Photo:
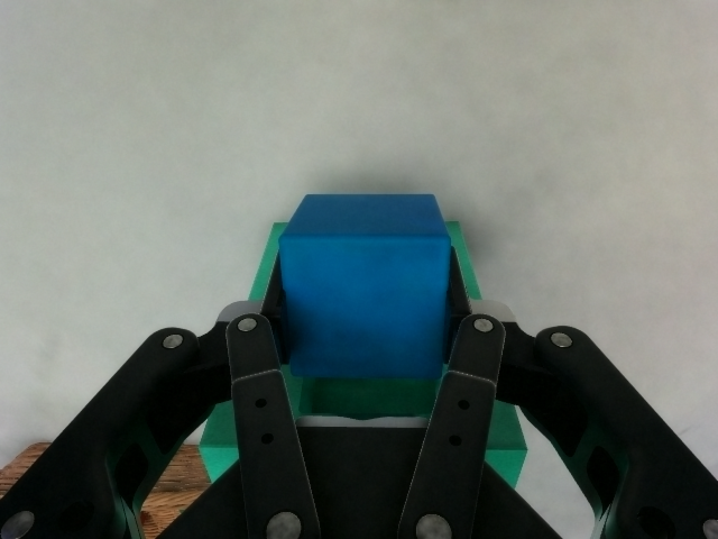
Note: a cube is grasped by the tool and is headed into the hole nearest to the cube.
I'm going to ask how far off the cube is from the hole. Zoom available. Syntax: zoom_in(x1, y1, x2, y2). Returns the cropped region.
zoom_in(180, 80, 540, 440)
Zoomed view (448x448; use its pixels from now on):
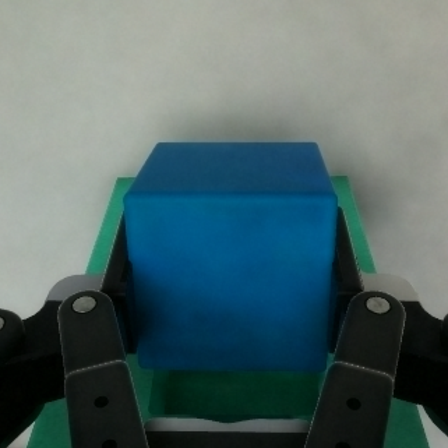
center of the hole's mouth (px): (242, 343)
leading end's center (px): (234, 322)
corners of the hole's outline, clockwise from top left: (166, 288), (318, 287), (340, 415), (147, 414)
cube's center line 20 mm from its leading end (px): (234, 263)
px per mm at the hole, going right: 3.2
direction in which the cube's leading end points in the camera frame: [0.02, 0.91, 0.40]
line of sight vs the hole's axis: 43.2°
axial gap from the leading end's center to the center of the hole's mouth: 9.3 mm
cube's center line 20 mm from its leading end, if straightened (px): (234, 271)

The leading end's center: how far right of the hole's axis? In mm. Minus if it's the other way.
-2.4

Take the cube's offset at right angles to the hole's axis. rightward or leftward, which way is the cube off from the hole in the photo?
leftward

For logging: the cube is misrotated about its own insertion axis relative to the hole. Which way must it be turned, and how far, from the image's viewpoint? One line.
counterclockwise 1.6 degrees

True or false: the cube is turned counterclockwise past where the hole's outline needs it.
False

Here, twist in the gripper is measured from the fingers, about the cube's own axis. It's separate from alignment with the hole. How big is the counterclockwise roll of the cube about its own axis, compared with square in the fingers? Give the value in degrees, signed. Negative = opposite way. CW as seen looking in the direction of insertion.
-1.3

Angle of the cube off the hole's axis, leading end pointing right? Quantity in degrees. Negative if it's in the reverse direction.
0.0

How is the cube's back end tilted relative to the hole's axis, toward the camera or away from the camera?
away

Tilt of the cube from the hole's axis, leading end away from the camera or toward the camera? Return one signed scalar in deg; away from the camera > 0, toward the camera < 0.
-12.3
